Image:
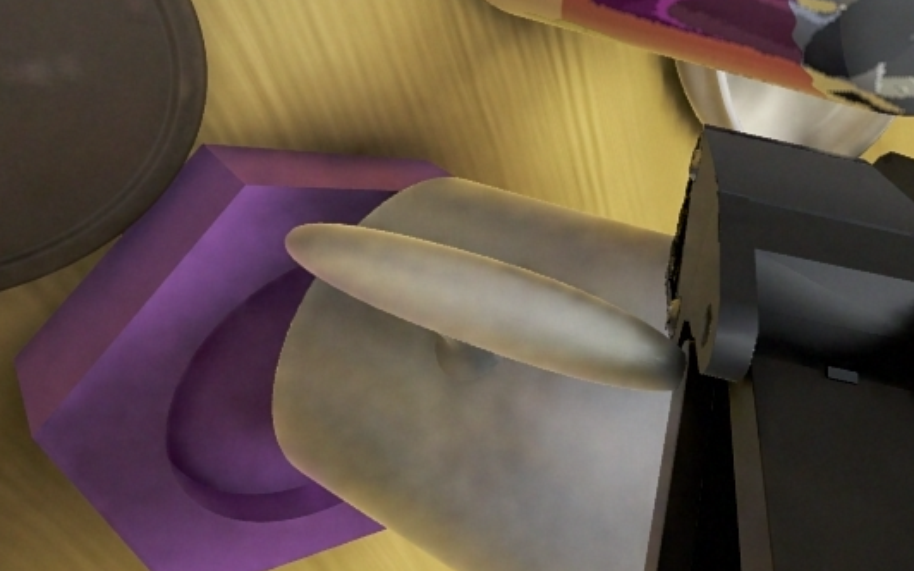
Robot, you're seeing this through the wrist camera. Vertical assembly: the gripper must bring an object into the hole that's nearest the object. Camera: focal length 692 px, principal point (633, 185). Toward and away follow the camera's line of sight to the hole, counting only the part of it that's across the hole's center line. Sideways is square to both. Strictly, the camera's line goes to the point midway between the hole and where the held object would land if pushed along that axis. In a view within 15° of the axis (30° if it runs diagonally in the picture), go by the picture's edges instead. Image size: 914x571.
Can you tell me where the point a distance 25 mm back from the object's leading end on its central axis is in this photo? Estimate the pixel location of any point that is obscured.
(484, 358)
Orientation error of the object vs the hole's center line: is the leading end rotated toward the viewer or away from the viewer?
toward
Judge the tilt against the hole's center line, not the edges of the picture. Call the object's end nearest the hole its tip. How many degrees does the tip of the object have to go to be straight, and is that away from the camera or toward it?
14°, away from the camera
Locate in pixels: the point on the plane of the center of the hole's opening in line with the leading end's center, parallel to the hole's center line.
(375, 295)
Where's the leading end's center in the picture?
(402, 320)
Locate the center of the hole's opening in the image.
(343, 384)
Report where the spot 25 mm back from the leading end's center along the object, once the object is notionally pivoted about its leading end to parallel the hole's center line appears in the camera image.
(454, 369)
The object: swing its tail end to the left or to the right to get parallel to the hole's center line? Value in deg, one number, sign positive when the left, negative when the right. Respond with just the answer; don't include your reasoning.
16
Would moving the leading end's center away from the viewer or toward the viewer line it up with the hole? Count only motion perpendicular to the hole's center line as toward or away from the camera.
away
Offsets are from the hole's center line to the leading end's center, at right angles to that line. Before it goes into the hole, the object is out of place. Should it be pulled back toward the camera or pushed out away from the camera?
Pushed out
